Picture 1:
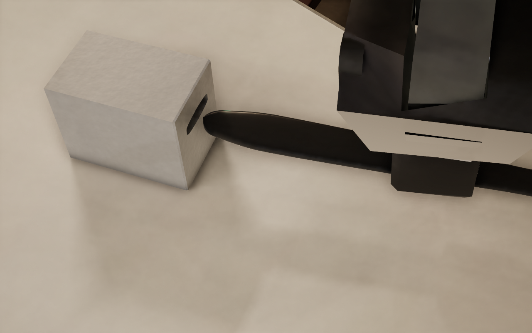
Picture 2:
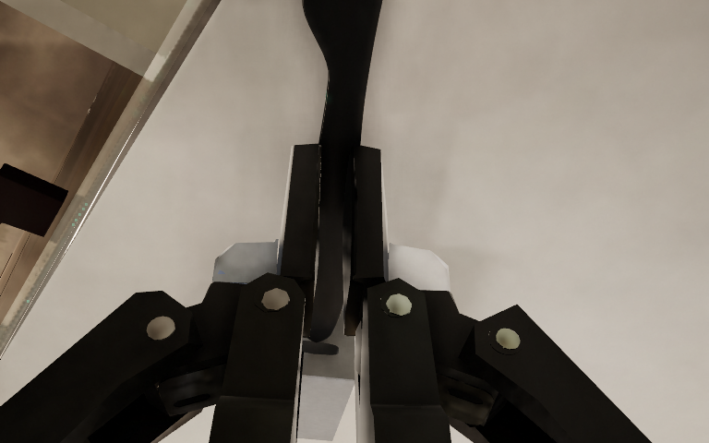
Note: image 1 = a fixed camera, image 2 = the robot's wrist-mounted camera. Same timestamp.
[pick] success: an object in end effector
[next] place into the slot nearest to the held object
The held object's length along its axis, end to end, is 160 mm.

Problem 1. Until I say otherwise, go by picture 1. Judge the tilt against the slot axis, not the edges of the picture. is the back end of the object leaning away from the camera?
yes

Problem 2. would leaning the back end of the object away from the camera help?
no

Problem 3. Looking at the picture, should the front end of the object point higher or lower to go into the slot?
higher

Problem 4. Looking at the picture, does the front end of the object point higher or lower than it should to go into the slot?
lower

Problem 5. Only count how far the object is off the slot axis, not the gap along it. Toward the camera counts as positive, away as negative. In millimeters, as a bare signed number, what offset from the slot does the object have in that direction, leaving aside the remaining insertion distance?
-1.4
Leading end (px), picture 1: [203, 120]
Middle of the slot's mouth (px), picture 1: [197, 114]
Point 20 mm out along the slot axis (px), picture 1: [264, 131]
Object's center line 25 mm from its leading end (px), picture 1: [290, 136]
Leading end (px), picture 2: [316, 339]
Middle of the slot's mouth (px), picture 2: [314, 347]
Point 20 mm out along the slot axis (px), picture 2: [326, 307]
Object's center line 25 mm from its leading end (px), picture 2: [322, 286]
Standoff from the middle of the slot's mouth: 1.7 mm
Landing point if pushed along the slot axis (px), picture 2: [315, 342]
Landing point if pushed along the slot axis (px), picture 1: [197, 119]
